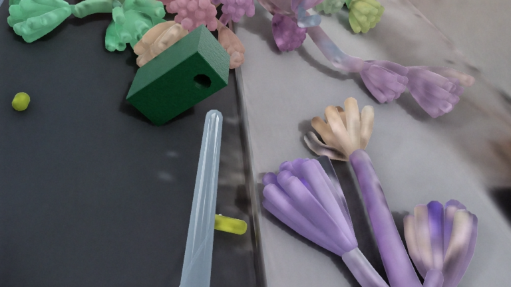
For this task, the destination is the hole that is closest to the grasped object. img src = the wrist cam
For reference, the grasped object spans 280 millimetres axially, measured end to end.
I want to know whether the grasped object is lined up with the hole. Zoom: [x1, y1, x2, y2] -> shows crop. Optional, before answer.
[160, 60, 280, 180]
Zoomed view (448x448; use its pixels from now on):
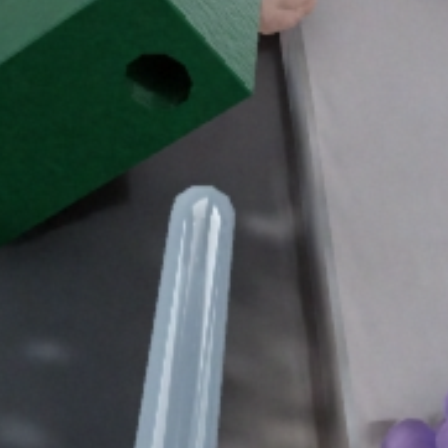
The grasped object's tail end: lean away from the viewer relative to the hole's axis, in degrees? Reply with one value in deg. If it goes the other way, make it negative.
-9.1
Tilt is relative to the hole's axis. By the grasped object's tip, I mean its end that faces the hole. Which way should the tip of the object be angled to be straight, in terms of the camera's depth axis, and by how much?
Toward the camera, 9.1°
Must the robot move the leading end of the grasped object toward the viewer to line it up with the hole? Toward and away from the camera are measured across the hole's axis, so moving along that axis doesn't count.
Yes
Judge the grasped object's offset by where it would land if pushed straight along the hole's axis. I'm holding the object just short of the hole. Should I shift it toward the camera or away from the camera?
I should shift it toward the camera.
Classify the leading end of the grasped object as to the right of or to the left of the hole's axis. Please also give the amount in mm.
Right, 7.2 mm
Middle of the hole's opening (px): (157, 82)
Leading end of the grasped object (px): (204, 202)
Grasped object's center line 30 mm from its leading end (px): (186, 364)
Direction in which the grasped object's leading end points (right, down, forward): [-0.03, -0.56, 0.83]
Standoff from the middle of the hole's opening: 19.4 mm
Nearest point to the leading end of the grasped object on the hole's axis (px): (140, 182)
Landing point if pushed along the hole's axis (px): (216, 101)
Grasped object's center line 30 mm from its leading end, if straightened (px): (180, 401)
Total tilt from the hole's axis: 9.1°
